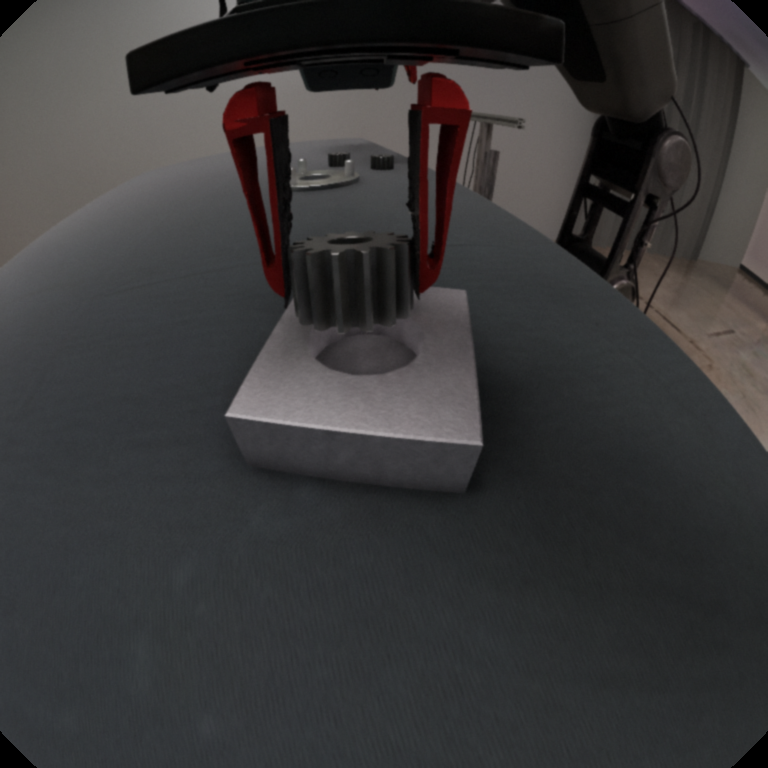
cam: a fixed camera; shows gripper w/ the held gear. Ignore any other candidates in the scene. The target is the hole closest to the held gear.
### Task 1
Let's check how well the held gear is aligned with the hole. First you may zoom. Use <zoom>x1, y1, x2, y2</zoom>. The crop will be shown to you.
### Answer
<zoom>220, 190, 490, 460</zoom>
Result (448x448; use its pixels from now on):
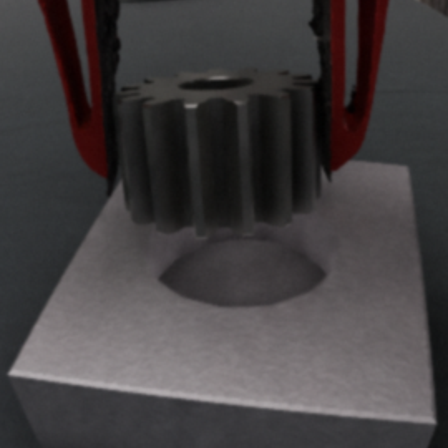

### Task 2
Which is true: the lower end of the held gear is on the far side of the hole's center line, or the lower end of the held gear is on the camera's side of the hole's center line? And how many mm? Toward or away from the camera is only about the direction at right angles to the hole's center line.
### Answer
Camera's side, 1 mm

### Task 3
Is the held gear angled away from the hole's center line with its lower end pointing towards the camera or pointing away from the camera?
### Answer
Towards

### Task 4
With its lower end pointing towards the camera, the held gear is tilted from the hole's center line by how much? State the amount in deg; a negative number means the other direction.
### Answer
11

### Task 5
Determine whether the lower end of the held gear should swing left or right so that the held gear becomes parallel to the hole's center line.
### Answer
Left

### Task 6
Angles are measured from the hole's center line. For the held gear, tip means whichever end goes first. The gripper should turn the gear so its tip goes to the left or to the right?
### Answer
So the tip goes to the left.

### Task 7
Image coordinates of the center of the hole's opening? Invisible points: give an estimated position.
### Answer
[242, 242]

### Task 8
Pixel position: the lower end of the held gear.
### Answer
[223, 198]

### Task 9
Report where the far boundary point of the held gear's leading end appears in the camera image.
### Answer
[224, 168]

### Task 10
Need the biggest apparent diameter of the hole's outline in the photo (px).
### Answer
192 px

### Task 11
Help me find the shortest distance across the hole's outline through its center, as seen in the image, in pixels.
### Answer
115 px

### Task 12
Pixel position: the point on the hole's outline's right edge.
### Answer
[338, 240]

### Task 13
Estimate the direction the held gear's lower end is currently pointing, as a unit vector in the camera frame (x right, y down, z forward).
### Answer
[0.03, 0.84, 0.54]

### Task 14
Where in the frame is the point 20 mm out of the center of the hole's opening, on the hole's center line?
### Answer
[240, 167]

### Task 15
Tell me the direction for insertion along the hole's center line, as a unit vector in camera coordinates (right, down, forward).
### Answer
[-0.02, 0.72, 0.69]

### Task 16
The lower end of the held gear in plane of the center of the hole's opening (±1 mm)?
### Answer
No

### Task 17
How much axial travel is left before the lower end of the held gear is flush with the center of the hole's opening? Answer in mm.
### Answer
13 mm

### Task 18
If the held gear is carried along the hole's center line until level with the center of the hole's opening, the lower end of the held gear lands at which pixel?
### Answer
[225, 246]

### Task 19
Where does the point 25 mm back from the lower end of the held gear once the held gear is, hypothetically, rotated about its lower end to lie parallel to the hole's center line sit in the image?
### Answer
[219, 92]
